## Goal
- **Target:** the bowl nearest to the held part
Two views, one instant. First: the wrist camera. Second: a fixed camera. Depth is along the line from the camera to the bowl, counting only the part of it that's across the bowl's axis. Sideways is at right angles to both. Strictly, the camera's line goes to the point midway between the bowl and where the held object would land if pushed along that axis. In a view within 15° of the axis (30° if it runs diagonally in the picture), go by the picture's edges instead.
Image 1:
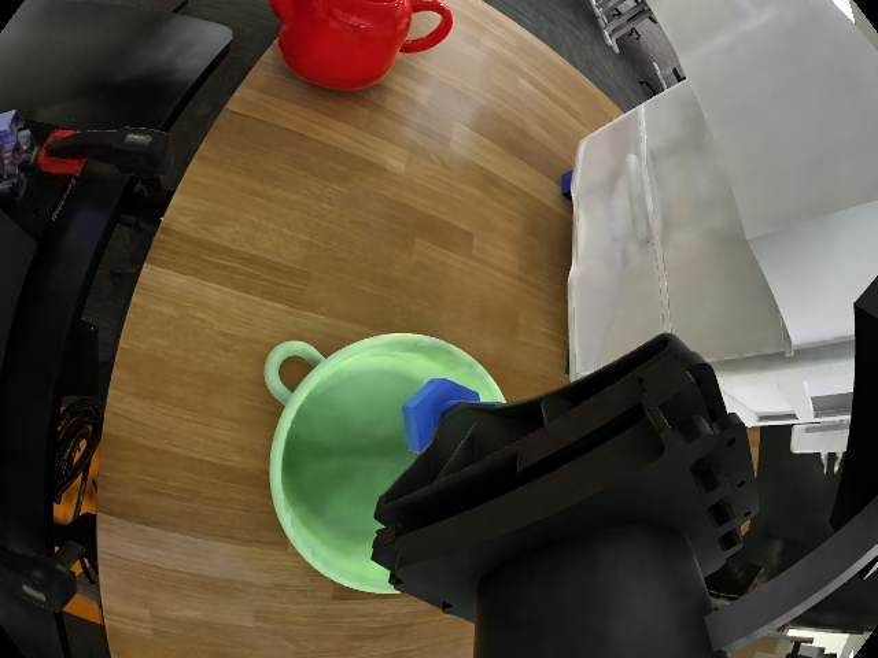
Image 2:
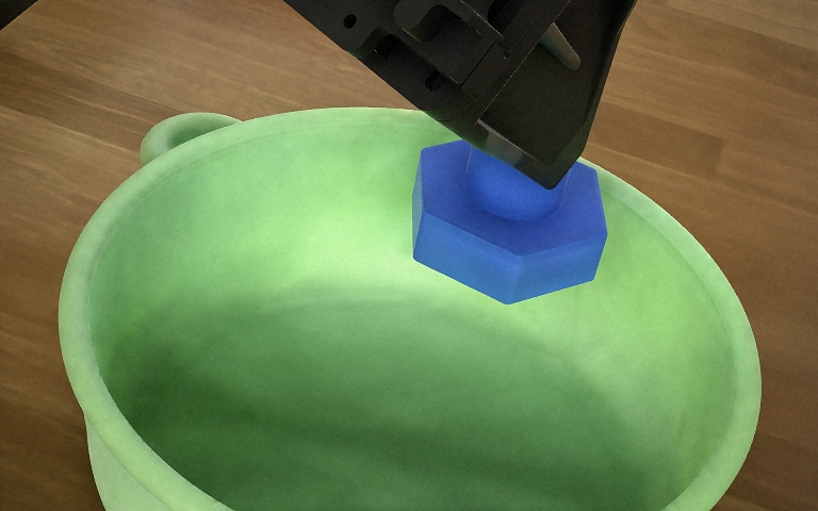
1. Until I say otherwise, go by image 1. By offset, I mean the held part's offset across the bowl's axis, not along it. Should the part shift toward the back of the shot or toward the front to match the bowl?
Toward the front
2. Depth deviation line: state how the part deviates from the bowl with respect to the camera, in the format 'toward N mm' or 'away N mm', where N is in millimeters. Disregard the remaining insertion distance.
away 6.7 mm
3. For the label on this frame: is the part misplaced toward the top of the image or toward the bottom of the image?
Top
